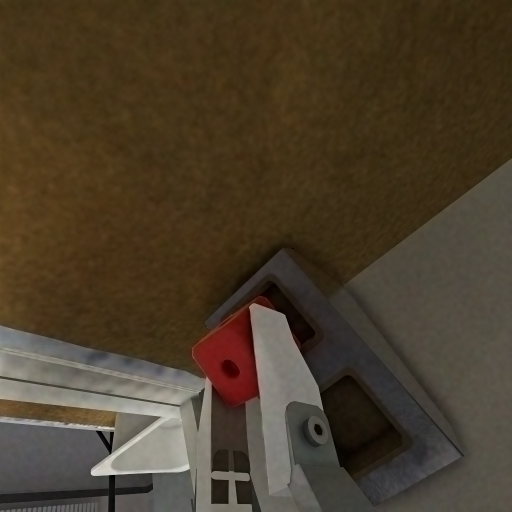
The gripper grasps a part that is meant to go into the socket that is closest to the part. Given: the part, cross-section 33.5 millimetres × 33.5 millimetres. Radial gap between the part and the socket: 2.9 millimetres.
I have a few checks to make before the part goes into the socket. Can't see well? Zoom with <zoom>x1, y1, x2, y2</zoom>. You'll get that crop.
<zoom>180, 240, 380, 440</zoom>
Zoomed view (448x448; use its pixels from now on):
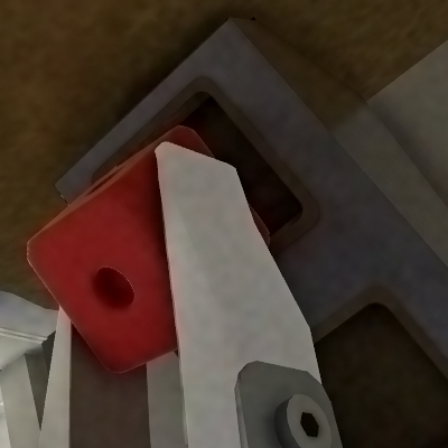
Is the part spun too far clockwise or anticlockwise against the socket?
clockwise
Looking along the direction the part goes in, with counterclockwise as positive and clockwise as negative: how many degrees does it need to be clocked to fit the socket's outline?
8°
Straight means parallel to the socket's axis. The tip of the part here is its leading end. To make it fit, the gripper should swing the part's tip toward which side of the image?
Left
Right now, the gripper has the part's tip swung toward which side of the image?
Right
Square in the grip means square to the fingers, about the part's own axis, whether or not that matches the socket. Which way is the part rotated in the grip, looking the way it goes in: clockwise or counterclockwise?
clockwise
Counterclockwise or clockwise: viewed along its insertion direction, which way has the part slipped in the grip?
It has slipped clockwise in the grip.
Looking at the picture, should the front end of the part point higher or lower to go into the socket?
lower
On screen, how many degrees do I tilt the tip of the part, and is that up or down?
17°, down
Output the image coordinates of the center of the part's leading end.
[183, 205]
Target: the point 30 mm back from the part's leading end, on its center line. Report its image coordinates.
[120, 279]
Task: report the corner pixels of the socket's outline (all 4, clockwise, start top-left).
[98, 181], [203, 85], [308, 212], [191, 306]
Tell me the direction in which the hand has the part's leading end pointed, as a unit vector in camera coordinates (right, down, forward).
[0.44, -0.27, 0.86]
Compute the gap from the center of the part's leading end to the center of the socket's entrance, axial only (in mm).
10.1 mm
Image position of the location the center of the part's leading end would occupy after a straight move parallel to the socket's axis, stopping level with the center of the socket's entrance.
[197, 196]
